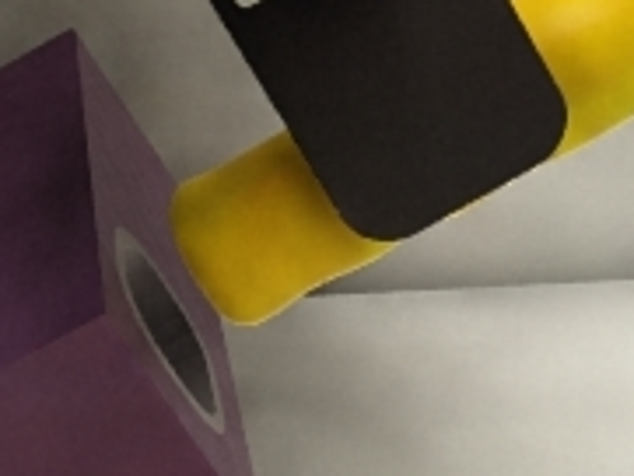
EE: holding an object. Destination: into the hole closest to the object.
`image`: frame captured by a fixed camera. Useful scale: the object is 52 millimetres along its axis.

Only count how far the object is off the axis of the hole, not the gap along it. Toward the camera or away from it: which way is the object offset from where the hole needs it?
Toward
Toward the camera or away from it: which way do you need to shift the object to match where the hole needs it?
Away
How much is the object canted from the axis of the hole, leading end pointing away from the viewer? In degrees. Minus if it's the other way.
-1
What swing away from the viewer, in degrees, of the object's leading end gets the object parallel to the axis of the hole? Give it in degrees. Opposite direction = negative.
1
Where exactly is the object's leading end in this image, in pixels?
[193, 267]
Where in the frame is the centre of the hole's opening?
[170, 328]
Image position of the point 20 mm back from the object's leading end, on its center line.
[381, 165]
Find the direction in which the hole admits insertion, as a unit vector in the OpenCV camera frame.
[-0.85, 0.50, 0.16]
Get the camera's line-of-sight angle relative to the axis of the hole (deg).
78
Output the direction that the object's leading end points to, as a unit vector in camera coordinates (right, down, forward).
[-0.85, 0.50, 0.14]
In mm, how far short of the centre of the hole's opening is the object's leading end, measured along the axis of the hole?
6.1 mm
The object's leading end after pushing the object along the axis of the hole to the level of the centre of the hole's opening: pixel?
[137, 297]
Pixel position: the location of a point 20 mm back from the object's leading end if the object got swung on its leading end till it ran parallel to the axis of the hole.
[381, 166]
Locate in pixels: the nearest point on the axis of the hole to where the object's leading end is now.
[224, 299]
